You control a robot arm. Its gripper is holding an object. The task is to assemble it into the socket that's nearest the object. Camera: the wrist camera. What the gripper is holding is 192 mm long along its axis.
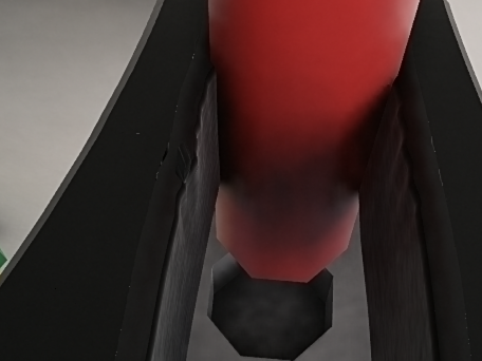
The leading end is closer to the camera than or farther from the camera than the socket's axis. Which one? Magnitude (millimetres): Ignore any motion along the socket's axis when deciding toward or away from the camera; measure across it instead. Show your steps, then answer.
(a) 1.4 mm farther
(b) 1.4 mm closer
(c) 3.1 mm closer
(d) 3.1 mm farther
Leading end at [282, 221], socket at [271, 295]
Gap along the axis ≈ 22.9 mm
Pushed straight in, it lands at [275, 277]
Its miss has a component of 18.3 px farther from the camera
Scale that way ≈ 6.0 px/mm
Offset = 18.3 / 6.0 = 3.1 mm
Answer: d

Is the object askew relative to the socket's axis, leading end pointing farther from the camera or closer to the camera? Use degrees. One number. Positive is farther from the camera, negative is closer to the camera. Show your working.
Leading end at [282, 221]
30 mm back along its center line: [296, 111]
If it were straight, that would be at [296, 113]
The difference has a component of 1.4 px farther from the camera
At about 7.65 px/mm, that's 1.4 / 7.65 = 0.2 mm
Its tail end leans asin(0.2 / 30) = 0° that way
Answer: 0
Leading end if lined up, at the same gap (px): [277, 240]
